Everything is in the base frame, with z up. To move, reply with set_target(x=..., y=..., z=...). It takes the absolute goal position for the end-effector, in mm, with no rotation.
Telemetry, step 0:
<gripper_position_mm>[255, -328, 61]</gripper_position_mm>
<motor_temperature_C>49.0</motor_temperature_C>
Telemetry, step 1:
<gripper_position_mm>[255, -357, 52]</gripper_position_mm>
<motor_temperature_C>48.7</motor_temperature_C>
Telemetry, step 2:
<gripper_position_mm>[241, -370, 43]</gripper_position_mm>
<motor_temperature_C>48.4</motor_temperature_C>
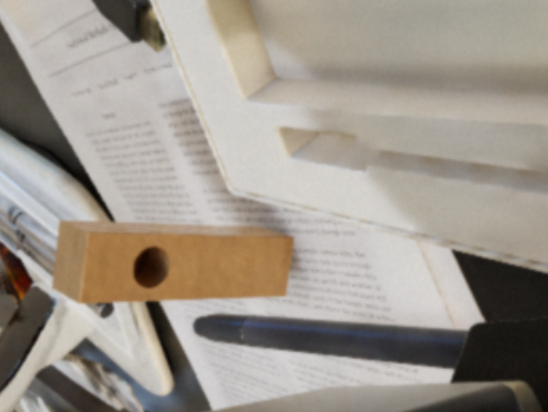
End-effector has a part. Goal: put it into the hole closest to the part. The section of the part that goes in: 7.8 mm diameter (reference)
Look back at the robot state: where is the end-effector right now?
[241, -370, 43]
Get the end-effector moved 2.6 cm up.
set_target(x=241, y=-370, z=69)
